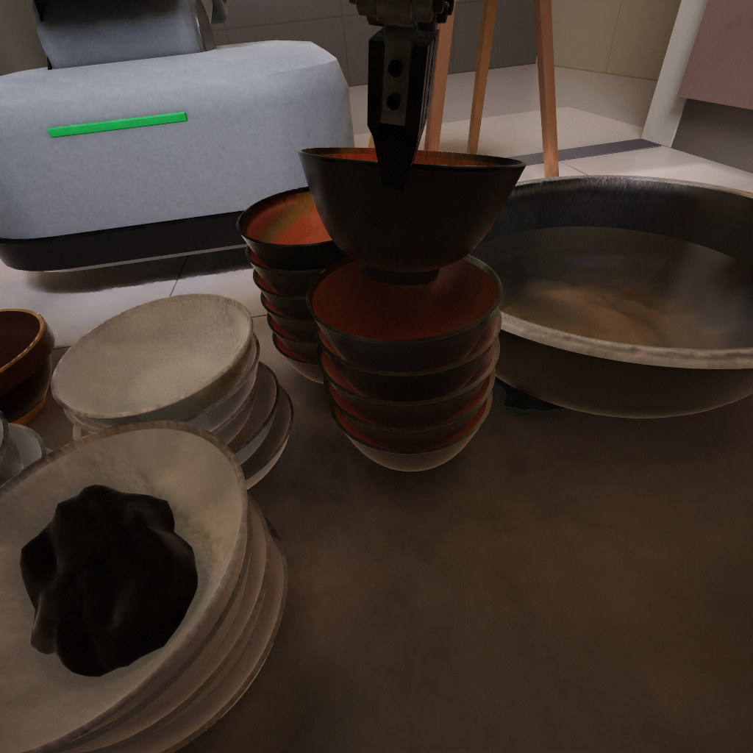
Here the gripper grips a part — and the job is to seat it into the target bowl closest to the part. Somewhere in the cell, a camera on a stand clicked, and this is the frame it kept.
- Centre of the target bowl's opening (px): [402, 285]
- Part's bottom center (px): [398, 271]
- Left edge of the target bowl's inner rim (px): [310, 292]
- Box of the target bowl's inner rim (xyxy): [311, 246, 498, 340]
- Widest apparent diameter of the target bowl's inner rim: 187 px
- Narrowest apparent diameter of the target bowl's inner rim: 94 px
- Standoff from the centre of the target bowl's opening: 7.5 mm
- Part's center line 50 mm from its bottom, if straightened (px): [394, 188]
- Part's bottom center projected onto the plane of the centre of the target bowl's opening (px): [399, 282]
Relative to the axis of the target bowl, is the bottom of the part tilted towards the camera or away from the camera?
Towards
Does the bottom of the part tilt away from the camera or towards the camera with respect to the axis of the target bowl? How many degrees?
Towards, 8°
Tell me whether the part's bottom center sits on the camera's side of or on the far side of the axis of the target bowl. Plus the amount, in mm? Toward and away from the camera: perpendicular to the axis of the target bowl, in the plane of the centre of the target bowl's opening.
Far side, 5.3 mm
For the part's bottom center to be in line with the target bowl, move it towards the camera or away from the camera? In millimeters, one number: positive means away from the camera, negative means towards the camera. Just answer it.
-5.3
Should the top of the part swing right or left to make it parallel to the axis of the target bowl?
Left
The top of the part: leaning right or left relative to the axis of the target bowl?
Right
